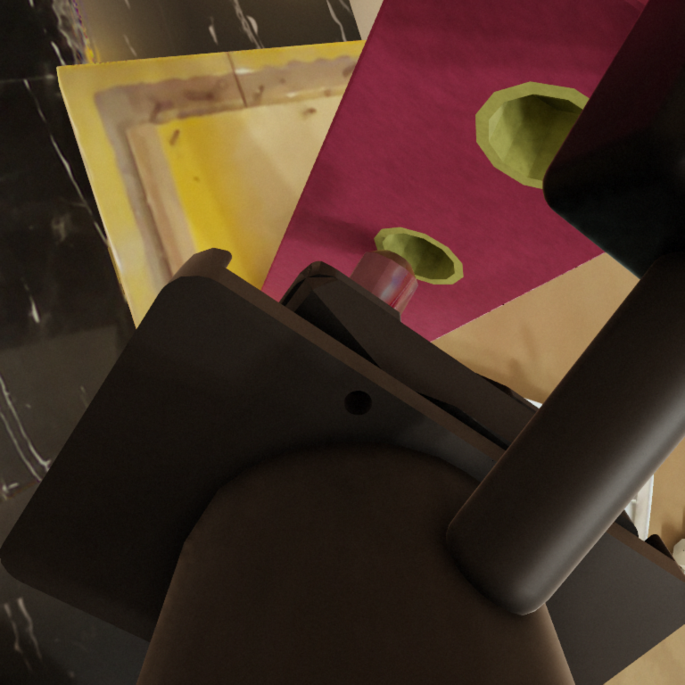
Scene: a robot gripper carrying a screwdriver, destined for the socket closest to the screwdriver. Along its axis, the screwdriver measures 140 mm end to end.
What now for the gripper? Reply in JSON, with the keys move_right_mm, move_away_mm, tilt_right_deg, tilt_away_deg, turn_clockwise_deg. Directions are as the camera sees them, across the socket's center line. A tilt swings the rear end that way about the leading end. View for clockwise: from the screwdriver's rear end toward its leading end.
{"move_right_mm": 6.1, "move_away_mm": 0.4, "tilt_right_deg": 5, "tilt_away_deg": -8, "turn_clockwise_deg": 0}
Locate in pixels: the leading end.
(396, 260)
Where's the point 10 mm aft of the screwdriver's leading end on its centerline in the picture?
(381, 285)
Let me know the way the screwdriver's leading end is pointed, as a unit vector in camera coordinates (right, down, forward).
[0.51, -0.85, 0.15]
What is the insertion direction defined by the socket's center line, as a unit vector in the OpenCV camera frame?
[0.43, -0.86, 0.29]
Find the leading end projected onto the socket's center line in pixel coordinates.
(412, 268)
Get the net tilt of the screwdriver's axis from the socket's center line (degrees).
9 deg
